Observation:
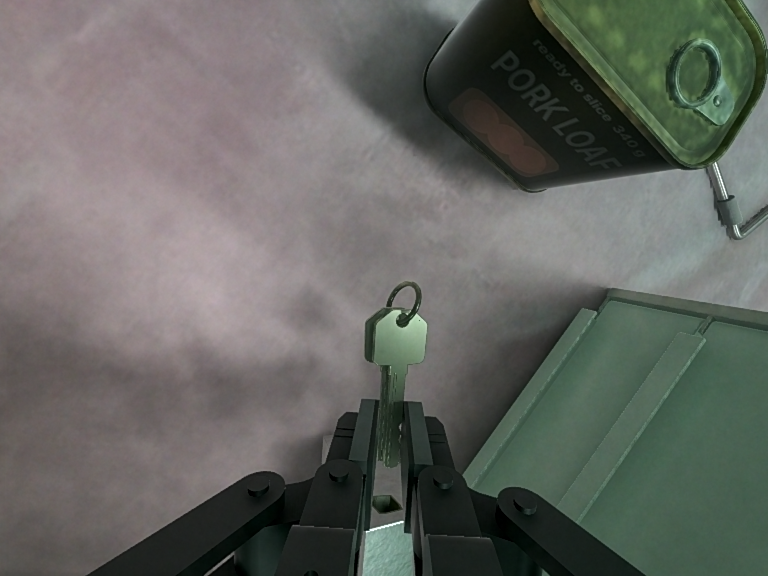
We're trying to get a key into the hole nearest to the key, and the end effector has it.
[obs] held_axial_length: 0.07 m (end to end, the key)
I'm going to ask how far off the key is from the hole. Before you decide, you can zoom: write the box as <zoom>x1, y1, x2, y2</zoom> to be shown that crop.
<zoom>310, 370, 480, 540</zoom>
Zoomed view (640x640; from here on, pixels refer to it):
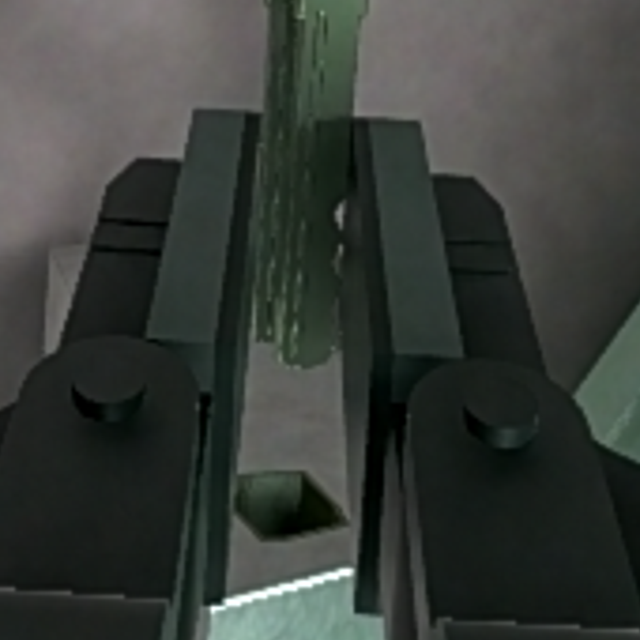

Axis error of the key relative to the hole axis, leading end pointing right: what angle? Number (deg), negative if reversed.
1
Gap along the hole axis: 20 mm

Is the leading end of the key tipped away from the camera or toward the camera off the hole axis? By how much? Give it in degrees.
0 deg
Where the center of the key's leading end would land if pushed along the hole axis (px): [272, 534]

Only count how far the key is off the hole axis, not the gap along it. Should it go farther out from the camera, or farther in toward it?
Farther out from the camera, 5 mm.

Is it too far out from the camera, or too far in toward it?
Too far in toward the camera, 5 mm.
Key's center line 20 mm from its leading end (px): [301, 165]
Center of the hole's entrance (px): [280, 502]
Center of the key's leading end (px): [289, 354]
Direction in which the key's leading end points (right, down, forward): [-0.06, 0.99, 0.12]
